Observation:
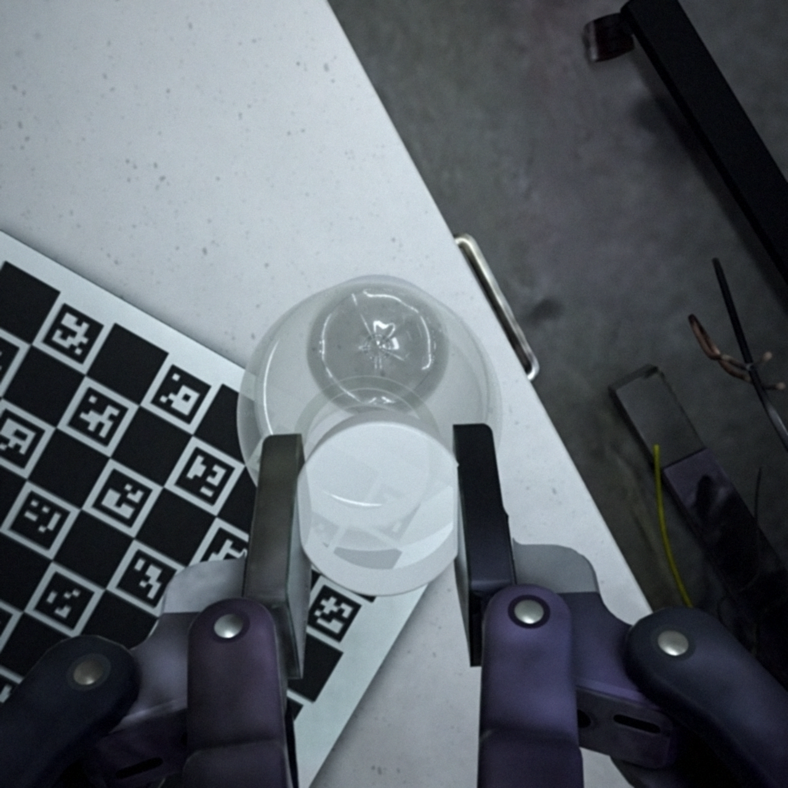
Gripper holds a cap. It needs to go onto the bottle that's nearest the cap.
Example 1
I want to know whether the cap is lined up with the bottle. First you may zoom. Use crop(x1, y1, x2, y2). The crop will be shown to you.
crop(170, 360, 540, 730)
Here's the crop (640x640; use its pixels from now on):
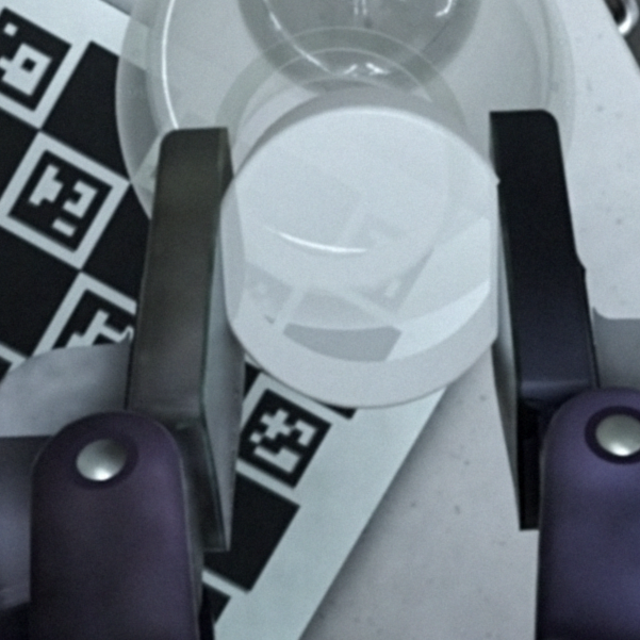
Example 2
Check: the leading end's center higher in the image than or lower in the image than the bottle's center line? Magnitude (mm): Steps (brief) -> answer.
Leading end at (367, 225), bottle at (340, 159)
Gap along the axis ≈ 32.7 mm
Pushed straight on, it lands at (368, 164)
Its miss has a component of 5.0 px toward the bottom of the picture
Scale that way ≈ 7.81 px/mm
Offset = 5.0 / 7.81 = 0.6 mm
=> lower, 0.6 mm
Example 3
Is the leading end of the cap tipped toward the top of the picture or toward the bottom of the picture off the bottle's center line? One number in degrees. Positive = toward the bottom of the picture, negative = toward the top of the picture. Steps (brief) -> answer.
Leading end at (367, 225)
10 mm back along its center line: (366, 243)
If it were straight, that would be at (367, 248)
The difference has a component of 5.2 px toward the top of the picture
At about 9.75 px/mm, that's 5.2 / 9.75 = 0.5 mm
Its rear end leans asin(0.5 / 10) = 3° that way, so its leading end points toward the bottom of the picture
=> 3
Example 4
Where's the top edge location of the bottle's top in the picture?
(339, 28)
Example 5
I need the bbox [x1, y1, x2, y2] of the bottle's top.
[209, 28, 471, 286]
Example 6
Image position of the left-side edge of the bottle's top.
(207, 159)
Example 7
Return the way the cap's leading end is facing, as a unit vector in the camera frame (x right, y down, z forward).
[0.00, -0.08, 1.00]
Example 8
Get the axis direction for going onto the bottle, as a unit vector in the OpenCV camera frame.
[-0.01, -0.13, 0.99]
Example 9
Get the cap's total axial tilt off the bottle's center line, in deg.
3 degrees
